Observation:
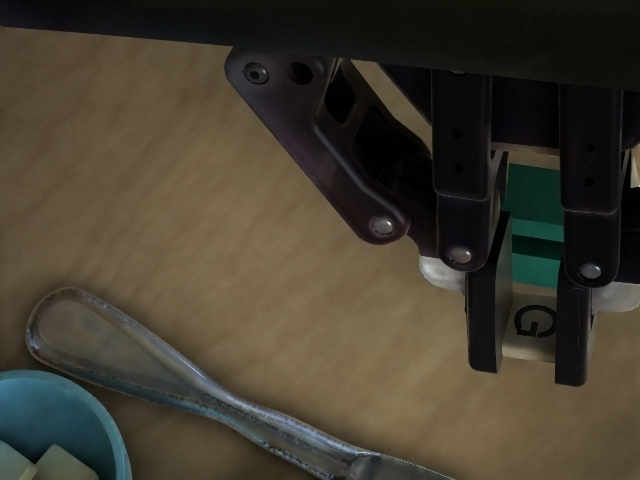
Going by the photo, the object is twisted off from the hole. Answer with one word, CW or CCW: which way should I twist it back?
CW
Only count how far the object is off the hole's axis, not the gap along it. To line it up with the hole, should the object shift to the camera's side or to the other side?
the other side
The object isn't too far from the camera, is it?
No, it isn't.
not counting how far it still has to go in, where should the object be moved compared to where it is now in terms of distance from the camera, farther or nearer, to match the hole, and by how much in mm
farther, 7 mm
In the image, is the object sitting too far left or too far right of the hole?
Right
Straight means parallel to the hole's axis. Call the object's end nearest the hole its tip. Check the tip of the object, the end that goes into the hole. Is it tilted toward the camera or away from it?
Toward the camera
